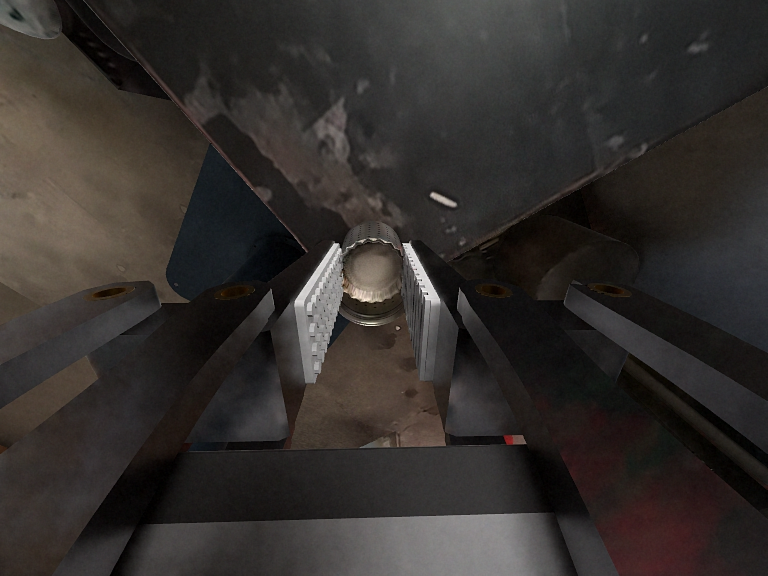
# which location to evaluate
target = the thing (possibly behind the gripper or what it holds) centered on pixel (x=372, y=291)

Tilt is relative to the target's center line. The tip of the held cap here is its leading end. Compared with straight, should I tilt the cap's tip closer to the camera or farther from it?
Farther from the camera.
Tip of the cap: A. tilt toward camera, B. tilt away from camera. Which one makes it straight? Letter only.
B
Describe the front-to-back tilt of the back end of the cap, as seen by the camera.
Leaning away from the camera
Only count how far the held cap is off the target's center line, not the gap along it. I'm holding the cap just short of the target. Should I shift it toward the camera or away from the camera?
I should shift it away from the camera.
